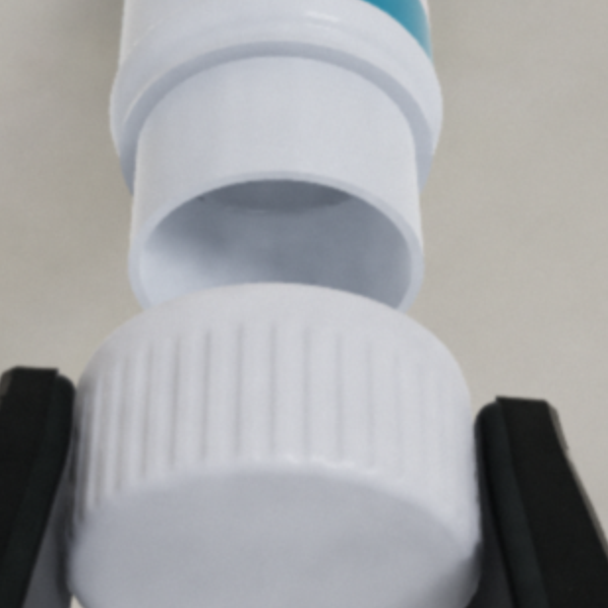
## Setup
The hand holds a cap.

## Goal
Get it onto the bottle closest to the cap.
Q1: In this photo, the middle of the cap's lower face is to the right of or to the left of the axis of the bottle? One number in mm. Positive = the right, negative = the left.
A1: -0.4
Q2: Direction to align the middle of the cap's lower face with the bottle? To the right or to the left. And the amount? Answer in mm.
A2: 0.4 mm right
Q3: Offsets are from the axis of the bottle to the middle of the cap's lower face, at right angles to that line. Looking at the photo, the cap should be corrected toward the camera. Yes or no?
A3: No
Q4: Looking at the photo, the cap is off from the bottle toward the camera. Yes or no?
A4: Yes
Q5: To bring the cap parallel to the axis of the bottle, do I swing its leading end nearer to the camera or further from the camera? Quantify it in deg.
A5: 0°
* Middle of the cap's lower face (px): (271, 406)
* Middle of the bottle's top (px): (275, 273)
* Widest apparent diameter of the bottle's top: 295 px
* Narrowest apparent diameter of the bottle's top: 190 px
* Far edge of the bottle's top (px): (275, 363)
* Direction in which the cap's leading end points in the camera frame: [0.03, -0.76, 0.65]
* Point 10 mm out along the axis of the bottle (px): (275, 349)
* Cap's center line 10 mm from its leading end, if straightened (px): (271, 500)
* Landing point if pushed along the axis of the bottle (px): (271, 223)
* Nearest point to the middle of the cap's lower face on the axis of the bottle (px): (276, 454)
